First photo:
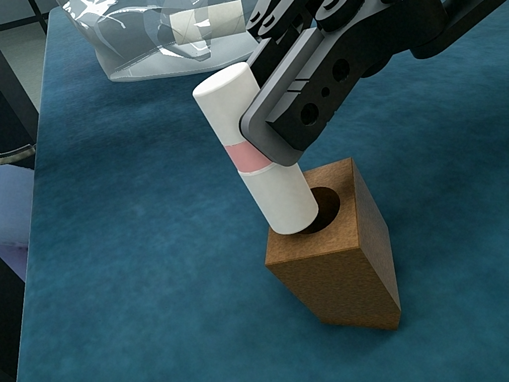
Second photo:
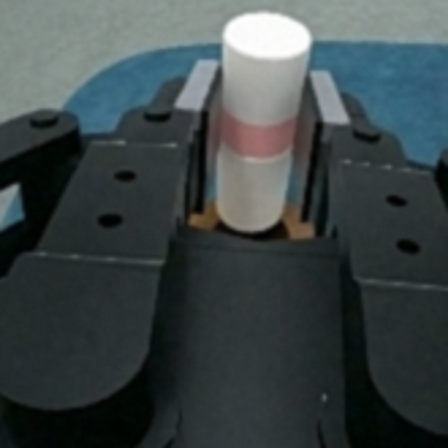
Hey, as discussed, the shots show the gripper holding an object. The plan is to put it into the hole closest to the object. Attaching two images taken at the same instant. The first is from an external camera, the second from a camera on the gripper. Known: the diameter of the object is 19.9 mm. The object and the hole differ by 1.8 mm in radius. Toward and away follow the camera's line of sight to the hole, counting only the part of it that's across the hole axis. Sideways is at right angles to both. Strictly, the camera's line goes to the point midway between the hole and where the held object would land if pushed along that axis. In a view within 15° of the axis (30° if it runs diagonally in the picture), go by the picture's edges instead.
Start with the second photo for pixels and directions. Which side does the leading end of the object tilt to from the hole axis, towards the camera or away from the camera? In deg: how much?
10° away
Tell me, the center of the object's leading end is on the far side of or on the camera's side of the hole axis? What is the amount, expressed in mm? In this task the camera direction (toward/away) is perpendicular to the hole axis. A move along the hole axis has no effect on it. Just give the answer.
8 mm to the far side
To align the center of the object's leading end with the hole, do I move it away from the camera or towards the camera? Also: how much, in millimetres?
8 mm towards
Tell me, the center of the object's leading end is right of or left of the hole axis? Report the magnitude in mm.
0 mm
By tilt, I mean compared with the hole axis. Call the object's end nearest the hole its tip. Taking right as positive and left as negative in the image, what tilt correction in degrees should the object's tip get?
6°
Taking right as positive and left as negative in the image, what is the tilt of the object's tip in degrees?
-6°
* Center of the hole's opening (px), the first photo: (312, 209)
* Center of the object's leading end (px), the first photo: (295, 217)
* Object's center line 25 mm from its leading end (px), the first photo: (267, 166)
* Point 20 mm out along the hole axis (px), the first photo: (289, 178)
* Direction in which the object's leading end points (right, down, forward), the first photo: [0.45, 0.76, 0.48]
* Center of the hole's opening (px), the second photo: (249, 236)
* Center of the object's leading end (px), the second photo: (249, 206)
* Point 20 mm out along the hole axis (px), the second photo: (247, 182)
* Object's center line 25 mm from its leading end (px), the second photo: (255, 146)
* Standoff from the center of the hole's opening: 5 mm
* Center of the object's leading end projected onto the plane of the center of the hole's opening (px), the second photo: (250, 218)
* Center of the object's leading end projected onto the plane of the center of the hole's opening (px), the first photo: (300, 223)
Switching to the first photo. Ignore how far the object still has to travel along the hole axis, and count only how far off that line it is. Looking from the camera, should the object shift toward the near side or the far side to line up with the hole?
Far side
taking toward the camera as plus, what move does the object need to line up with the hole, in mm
-3 mm
